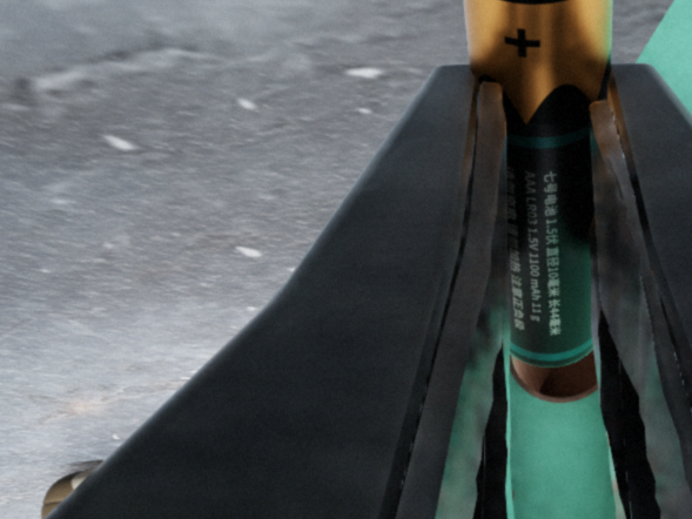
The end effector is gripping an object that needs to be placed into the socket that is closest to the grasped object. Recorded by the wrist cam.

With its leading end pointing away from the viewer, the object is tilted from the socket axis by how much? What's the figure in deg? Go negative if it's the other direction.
-12
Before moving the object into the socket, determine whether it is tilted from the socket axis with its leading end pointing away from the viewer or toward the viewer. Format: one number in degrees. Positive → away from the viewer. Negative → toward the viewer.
-12
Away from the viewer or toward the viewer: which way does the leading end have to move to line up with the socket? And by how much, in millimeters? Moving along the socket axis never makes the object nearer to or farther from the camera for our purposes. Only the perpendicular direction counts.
Away, 1.9 mm
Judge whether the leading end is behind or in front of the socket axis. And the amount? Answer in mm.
In front, 1.9 mm
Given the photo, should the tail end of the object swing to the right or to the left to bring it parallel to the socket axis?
Left
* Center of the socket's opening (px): (562, 346)
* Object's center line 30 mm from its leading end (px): (541, 86)
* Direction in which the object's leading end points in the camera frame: [0.02, 0.72, 0.69]
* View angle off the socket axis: 21°
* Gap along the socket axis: 11.1 mm
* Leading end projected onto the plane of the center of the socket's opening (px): (564, 364)
